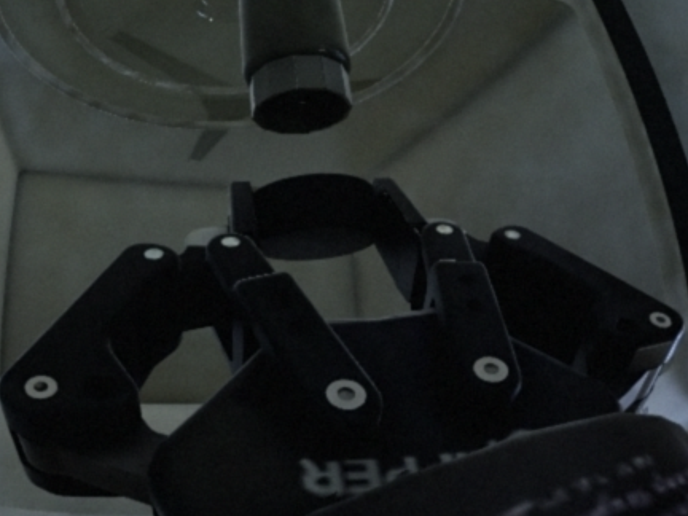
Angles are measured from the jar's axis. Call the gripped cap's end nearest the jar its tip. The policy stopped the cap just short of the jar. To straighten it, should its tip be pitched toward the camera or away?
Its tip should be pitched toward the camera.
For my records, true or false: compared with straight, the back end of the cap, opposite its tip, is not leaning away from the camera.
True
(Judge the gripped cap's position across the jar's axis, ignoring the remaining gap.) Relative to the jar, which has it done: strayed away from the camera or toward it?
toward
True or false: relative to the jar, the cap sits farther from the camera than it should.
False
